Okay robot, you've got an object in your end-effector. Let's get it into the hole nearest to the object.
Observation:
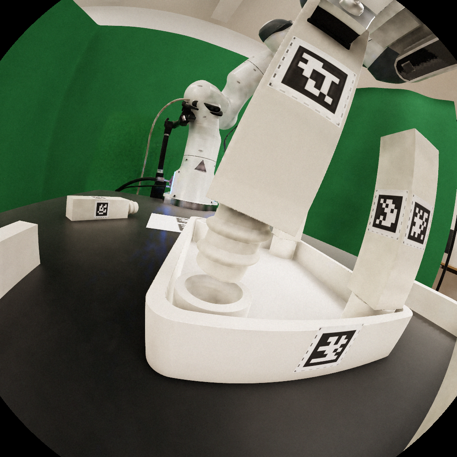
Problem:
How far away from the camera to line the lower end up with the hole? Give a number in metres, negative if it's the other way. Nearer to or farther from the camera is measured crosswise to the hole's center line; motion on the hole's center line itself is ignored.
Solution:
0.0003

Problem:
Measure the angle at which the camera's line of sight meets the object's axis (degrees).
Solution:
65°

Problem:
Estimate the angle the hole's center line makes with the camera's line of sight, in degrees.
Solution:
62°

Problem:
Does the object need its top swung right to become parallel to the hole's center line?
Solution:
no

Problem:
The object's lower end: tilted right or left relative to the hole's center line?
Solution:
left

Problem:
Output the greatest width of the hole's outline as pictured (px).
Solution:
58 px

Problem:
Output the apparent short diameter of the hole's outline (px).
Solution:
28 px

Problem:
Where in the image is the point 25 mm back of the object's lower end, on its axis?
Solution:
(246, 211)

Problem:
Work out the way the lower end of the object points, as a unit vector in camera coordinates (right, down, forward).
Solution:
[-0.41, 0.89, 0.22]

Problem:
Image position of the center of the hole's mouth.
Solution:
(214, 287)

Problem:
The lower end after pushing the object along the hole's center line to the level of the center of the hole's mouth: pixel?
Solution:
(214, 288)

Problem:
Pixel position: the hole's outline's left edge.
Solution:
(186, 281)

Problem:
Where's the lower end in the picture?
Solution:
(218, 268)

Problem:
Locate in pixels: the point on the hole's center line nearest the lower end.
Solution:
(218, 268)

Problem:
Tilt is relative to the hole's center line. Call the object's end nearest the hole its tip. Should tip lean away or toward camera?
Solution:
toward

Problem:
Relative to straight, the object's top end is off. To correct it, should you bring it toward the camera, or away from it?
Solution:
away
